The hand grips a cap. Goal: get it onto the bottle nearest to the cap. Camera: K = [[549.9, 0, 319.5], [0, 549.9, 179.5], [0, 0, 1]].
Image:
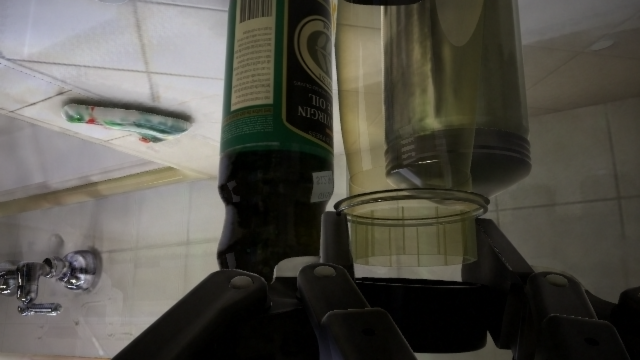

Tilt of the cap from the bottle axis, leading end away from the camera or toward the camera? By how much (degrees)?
Toward, 7°

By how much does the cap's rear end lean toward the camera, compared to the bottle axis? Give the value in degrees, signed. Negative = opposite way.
-7

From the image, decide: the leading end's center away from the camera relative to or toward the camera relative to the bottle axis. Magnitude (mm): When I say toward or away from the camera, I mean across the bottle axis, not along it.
Unclear from this view: somewhere between 1.0 mm toward and 10.0 mm away. A closer look or another angle would help.

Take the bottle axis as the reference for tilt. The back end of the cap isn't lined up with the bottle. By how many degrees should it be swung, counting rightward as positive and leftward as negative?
+4°

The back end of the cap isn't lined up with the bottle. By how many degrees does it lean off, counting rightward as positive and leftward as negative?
-4°
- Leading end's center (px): [412, 281]
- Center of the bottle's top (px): [412, 261]
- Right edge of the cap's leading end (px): [489, 285]
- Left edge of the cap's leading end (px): [339, 277]
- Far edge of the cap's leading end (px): [413, 277]
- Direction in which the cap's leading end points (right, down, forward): [0.04, -0.99, 0.12]
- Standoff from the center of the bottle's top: 5.3 mm
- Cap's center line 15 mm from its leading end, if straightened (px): [415, 337]
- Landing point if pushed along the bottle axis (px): [411, 261]
